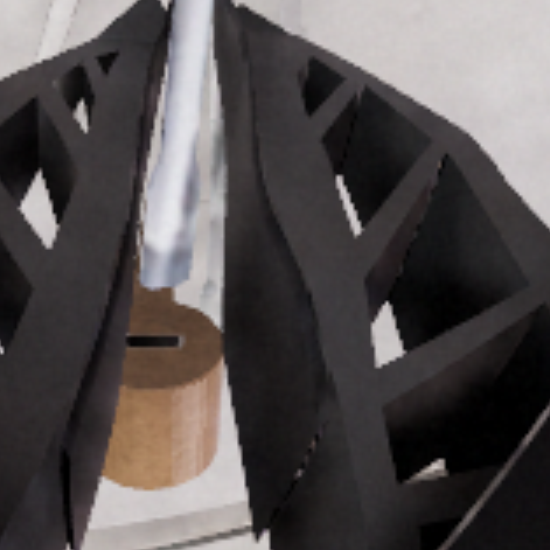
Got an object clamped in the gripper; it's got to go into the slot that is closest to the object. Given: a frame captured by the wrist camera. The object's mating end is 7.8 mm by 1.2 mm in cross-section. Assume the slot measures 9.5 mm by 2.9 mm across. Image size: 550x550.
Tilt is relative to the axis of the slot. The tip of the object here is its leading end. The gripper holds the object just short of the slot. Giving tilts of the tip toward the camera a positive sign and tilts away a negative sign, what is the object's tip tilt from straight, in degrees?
-7°
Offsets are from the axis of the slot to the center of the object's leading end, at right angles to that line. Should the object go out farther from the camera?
Yes
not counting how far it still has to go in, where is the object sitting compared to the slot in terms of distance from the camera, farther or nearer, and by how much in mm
nearer, 3 mm
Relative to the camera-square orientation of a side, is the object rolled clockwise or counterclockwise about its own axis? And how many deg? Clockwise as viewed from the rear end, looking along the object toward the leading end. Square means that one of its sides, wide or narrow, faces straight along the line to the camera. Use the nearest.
Can't tell exactly from this view: somewhere between 5 degrees clockwise and 24 degrees counterclockwise. I'd look again from closer, or from another side.
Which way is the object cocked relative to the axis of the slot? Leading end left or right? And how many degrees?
Left, 4 degrees
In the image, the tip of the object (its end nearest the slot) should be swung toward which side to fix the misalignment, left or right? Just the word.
right
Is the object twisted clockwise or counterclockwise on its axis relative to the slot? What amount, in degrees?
Can't tell exactly from this view: somewhere between 2 degrees counterclockwise and 30 degrees counterclockwise. A closer look or another angle would help.
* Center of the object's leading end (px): x=164, y=286
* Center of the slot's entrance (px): x=149, y=341
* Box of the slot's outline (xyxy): [120, 335, 178, 347]
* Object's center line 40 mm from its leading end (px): x=189, y=46
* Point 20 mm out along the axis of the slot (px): x=149, y=237
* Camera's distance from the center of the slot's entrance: 13.7 cm
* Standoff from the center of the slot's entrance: 13 mm
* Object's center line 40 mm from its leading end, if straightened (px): x=164, y=33
